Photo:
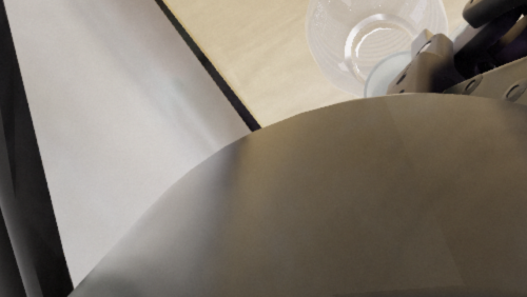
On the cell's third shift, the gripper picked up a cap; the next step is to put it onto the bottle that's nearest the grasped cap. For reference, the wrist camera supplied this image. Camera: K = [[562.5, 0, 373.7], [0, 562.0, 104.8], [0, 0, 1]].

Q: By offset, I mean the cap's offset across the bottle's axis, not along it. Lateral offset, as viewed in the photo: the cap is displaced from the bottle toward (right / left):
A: Right

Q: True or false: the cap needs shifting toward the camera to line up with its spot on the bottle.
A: True
